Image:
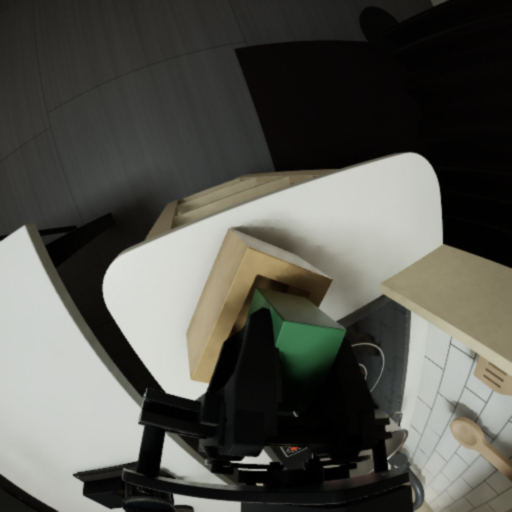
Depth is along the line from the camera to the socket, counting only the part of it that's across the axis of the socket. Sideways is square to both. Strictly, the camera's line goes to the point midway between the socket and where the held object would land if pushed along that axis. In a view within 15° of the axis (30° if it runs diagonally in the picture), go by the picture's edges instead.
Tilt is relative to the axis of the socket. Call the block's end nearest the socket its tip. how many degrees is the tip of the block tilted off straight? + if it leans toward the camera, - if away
-7°
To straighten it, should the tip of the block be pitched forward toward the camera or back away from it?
The tip should be pitched forward toward the camera.
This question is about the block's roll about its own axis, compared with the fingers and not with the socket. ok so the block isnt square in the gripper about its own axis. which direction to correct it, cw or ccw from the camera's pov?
cw
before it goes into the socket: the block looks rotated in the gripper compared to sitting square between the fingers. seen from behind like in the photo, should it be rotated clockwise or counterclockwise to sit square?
clockwise
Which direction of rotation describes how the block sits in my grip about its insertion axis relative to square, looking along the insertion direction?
Counterclockwise
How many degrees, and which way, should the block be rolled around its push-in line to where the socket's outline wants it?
6° clockwise.
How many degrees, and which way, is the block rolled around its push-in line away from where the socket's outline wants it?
6° counterclockwise.
